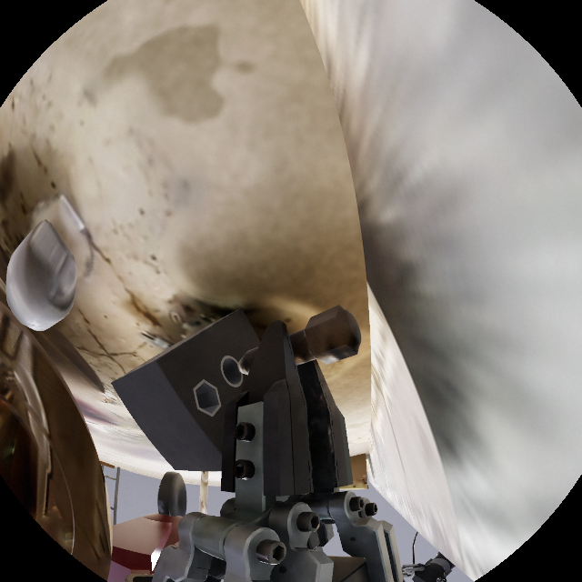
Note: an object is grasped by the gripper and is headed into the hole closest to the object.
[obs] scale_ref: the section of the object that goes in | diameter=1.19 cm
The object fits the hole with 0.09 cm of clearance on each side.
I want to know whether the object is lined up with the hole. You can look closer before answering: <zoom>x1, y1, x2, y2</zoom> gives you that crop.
<zoom>180, 320, 330, 470</zoom>
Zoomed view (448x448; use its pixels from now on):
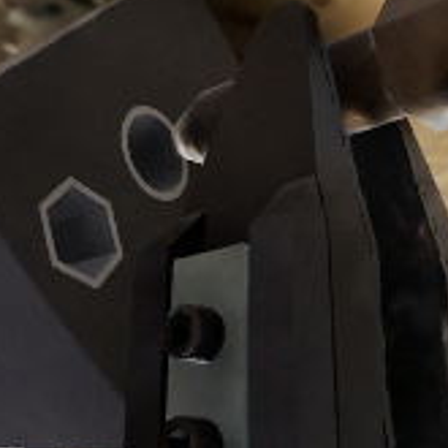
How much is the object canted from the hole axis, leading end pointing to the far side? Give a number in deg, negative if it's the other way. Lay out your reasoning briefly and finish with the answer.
If it were straight, the object would be seen about 55° from end-on
It's seen about 45° from end-on
Its back end leans 55 - 45 = 10° to the near side, so its leading end points to the far side
Answer: 10
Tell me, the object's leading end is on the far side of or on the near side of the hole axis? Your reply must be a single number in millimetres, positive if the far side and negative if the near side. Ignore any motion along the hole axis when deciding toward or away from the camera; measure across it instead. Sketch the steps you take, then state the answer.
Leading end at [183, 141], hole at [156, 152]
Gap along the axis ≈ 10.5 mm
Pushed straight in, it lands at [133, 159]
Its miss has a component of 23.8 px to the near side
Scale that way ≈ 3.74 px/mm
Offset = 23.8 / 3.74 = 6.4 mm
Answer: -6.4
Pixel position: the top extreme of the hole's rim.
[140, 113]
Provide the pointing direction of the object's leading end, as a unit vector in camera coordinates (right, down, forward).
[-0.80, 0.41, 0.45]
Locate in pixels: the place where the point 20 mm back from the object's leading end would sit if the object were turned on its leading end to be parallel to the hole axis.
[295, 97]
